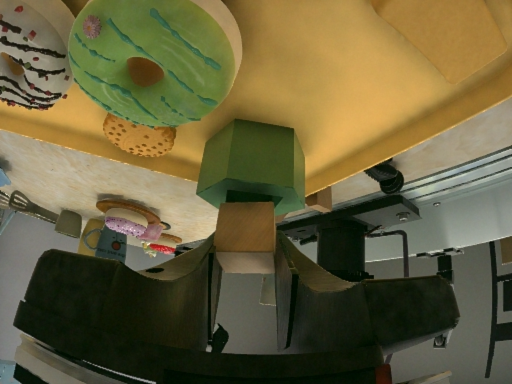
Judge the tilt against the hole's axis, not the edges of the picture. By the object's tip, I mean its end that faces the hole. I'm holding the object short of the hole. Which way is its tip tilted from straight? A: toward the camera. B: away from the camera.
B
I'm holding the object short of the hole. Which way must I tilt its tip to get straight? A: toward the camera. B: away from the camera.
A
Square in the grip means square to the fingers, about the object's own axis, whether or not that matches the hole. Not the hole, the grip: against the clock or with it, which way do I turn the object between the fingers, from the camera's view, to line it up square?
with
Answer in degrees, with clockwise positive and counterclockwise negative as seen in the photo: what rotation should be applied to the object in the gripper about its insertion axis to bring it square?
+8°
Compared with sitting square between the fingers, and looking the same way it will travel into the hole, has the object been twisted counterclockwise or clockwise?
counterclockwise
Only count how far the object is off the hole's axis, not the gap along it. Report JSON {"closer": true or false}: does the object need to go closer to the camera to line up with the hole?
{"closer": false}
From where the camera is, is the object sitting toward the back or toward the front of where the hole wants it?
front
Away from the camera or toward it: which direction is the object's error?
Toward the camera.
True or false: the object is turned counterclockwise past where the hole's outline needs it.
True
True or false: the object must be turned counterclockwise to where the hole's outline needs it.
False
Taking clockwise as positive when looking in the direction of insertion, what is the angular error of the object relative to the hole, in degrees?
-16°
